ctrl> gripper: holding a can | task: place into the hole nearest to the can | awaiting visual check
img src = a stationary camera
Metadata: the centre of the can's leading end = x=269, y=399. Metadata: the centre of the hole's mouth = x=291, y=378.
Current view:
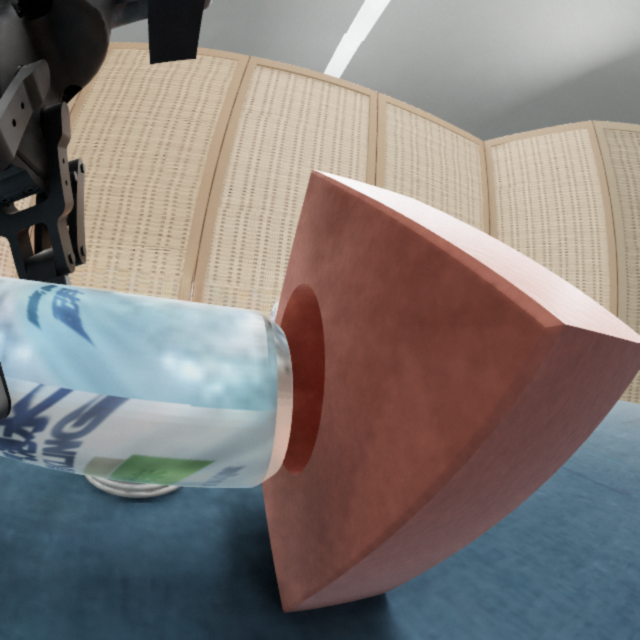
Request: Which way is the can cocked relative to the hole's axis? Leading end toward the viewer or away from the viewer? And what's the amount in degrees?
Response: Away, 4°

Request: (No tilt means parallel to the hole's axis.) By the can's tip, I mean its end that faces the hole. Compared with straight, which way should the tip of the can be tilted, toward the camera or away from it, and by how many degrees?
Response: Toward the camera, 4°

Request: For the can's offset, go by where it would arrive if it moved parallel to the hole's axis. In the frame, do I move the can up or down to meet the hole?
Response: up

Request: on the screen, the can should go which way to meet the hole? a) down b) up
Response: b

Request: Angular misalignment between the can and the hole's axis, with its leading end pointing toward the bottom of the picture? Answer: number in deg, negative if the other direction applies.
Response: 0

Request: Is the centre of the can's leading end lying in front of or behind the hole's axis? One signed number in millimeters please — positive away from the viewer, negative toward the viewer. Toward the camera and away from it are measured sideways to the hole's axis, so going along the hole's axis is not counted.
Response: 5.1
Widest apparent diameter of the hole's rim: 191 px
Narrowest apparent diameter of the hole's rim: 51 px
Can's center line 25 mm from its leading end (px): x=189, y=394
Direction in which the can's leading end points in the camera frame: [0.92, 0.12, 0.38]
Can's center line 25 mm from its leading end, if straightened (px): x=189, y=394
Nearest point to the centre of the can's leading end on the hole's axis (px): x=273, y=377
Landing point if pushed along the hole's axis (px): x=286, y=400
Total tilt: 4°
